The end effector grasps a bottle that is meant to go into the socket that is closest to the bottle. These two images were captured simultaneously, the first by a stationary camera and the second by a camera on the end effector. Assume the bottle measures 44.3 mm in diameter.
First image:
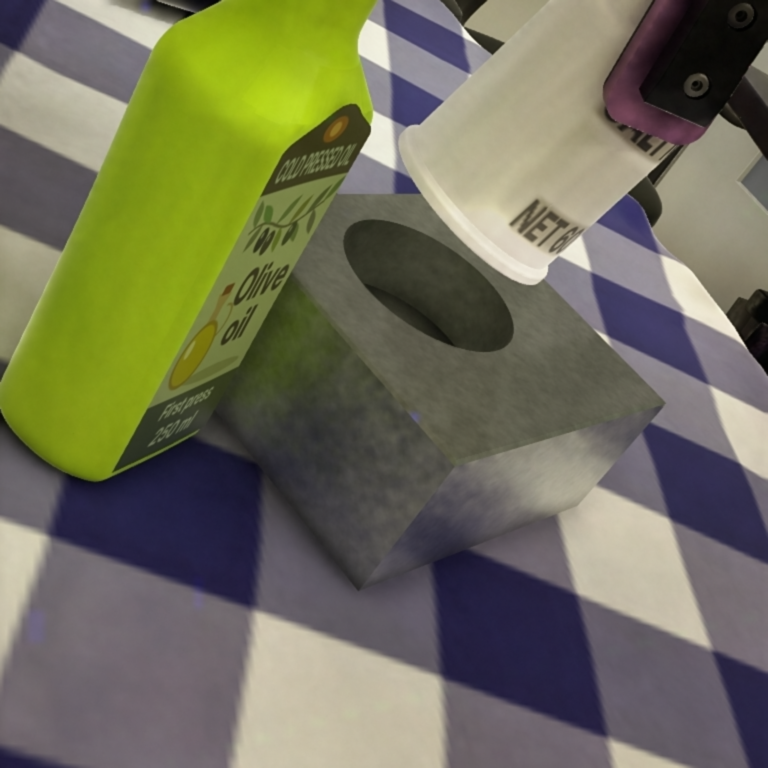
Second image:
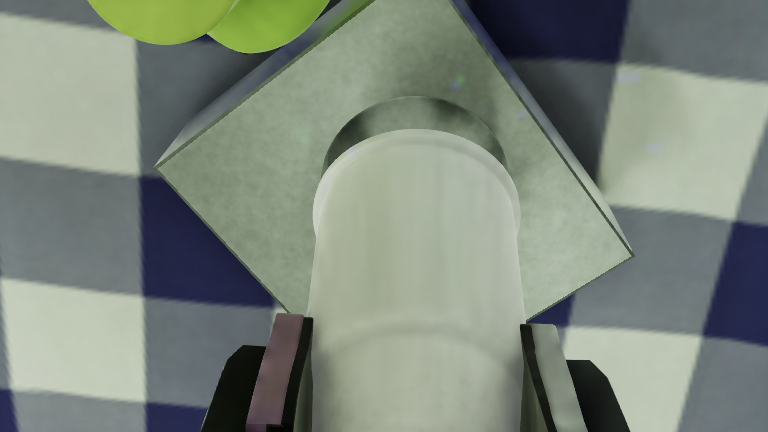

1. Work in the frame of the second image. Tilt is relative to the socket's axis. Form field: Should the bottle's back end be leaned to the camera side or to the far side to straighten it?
The back end should be leaned 14° to the camera side.
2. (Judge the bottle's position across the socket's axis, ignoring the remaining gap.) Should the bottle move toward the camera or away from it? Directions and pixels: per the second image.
away
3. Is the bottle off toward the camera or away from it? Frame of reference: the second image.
toward
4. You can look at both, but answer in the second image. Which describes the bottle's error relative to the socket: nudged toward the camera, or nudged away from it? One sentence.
It's nudged toward the camera.
